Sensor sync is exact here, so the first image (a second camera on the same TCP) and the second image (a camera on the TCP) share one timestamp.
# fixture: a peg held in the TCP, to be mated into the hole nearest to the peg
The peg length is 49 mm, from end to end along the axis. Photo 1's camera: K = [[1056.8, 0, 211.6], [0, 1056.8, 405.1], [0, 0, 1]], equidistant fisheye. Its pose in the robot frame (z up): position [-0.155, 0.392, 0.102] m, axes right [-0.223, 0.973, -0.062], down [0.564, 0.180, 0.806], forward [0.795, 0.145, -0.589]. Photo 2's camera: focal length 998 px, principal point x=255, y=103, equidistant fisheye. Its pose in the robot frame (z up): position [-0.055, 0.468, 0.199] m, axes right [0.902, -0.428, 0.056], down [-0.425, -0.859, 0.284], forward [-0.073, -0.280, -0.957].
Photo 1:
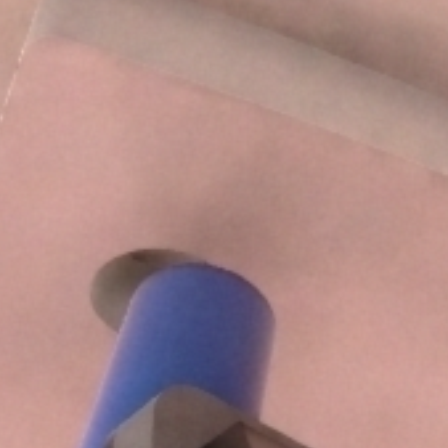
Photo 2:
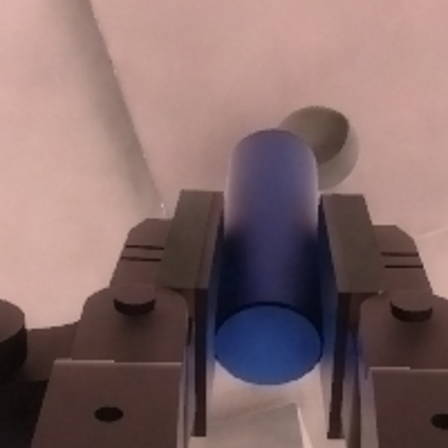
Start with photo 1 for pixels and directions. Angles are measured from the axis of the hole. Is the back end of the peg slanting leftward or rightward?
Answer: It slants leftward.
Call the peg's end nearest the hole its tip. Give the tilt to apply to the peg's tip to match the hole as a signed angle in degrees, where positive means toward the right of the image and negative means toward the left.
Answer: -6.5°
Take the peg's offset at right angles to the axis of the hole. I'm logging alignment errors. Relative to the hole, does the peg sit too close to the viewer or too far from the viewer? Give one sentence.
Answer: It sits too close to the viewer.
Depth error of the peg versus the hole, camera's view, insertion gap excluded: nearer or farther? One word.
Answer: nearer
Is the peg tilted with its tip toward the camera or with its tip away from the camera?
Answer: It's tilted 10.0° with its tip away from the camera.
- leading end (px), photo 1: x=202, y=321
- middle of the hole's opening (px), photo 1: x=162, y=300
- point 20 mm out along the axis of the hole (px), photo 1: x=145, y=441
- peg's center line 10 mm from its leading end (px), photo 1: x=186, y=383
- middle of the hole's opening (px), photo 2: x=314, y=149
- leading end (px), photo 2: x=272, y=166
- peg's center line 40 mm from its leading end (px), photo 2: x=268, y=305
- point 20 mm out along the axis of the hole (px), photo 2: x=327, y=187
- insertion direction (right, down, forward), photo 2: [-0.06, -0.28, 0.96]
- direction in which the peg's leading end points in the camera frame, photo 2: [0.03, -0.46, 0.89]
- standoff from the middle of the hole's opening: 9 mm
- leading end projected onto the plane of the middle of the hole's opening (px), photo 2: x=269, y=150
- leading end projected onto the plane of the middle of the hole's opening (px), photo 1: x=208, y=262
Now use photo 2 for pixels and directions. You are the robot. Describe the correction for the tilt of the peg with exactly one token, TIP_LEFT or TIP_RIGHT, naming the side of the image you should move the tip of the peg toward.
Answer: TIP_LEFT
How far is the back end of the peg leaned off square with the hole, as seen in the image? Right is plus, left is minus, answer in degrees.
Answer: -7.5°
